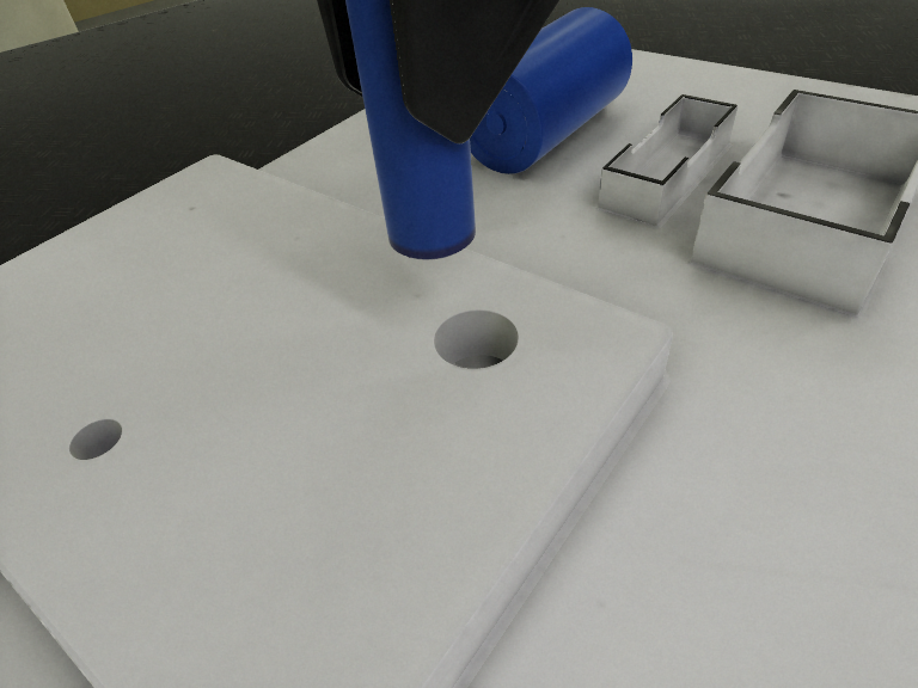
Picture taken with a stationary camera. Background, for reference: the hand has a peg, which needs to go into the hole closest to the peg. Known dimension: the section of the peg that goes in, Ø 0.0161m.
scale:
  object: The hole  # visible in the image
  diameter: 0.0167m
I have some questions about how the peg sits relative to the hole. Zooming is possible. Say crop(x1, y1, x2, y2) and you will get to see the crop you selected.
crop(210, 60, 600, 450)
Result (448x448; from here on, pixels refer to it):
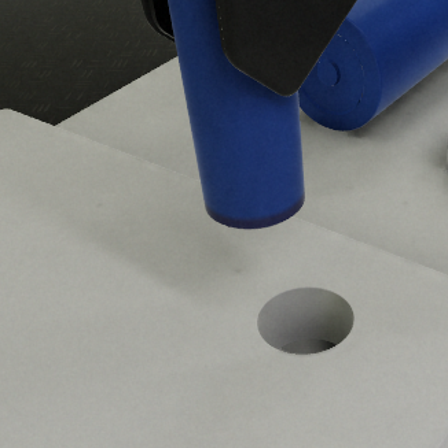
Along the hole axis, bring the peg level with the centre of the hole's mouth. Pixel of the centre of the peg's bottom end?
(268, 302)
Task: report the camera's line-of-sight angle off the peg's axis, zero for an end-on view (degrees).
57°
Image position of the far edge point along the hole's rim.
(301, 287)
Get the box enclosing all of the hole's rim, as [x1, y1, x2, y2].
[257, 287, 353, 353]
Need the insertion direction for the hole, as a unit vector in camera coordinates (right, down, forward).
[0.08, 0.71, 0.70]
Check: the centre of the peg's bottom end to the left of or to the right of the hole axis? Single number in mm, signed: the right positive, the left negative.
-6
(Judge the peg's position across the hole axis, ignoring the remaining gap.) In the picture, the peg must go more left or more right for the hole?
More right
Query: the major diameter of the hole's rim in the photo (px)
95 px
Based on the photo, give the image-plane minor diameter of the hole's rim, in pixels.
65 px
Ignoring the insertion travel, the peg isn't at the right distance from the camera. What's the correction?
Bring it closer to the camera.
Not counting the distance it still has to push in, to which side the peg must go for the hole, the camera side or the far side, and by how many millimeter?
To the camera side, 5 mm.
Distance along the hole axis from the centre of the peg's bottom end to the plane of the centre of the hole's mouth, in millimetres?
22 mm
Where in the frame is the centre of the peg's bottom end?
(255, 201)
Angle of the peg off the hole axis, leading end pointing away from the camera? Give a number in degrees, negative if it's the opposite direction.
-1
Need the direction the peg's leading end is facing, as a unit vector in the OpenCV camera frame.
[0.07, 0.73, 0.68]
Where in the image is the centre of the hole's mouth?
(305, 318)
